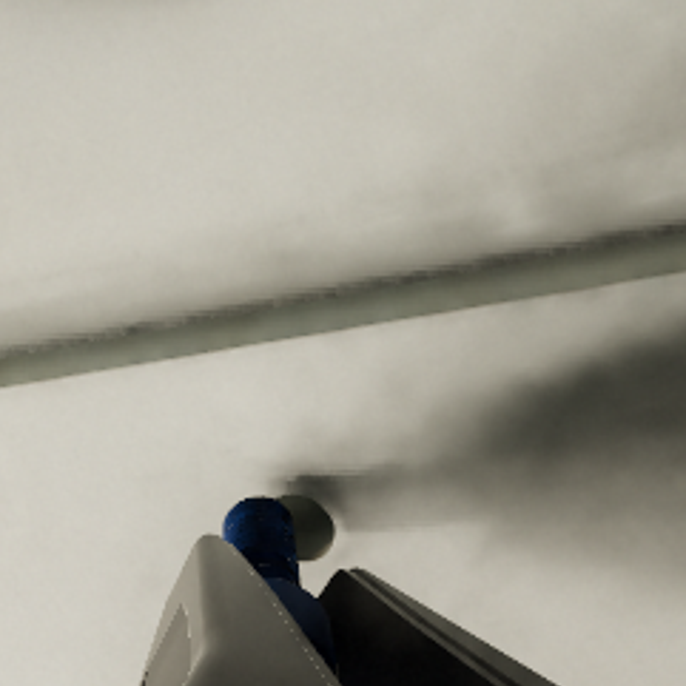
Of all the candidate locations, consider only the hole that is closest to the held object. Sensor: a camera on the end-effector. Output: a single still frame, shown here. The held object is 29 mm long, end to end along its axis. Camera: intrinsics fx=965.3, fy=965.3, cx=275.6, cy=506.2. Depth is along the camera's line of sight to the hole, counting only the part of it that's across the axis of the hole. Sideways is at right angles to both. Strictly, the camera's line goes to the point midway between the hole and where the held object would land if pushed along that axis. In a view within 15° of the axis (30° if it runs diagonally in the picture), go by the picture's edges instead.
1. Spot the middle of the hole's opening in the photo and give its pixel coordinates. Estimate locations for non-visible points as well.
(297, 528)
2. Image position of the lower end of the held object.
(257, 525)
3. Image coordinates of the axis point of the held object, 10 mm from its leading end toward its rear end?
(260, 572)
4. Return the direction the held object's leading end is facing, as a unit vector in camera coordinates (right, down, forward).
[-0.05, -0.48, 0.87]
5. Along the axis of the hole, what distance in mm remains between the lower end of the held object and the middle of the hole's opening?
3.7 mm
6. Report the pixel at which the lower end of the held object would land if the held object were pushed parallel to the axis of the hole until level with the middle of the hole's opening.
(268, 509)
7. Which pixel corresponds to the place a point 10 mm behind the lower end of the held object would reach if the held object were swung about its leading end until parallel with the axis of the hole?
(225, 570)
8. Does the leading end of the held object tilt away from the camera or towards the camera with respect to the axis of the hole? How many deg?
away, 12°
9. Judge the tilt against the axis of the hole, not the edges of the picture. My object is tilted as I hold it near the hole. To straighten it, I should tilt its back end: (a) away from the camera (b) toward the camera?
a
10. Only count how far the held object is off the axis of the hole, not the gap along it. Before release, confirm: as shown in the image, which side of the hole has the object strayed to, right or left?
Left
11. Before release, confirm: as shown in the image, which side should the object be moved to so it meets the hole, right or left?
Right
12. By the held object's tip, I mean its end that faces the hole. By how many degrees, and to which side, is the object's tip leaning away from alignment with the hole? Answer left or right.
19 degrees, left
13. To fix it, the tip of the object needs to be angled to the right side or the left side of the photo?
It needs to be angled to the right side.
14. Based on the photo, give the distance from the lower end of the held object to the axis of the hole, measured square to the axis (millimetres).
4.1 mm
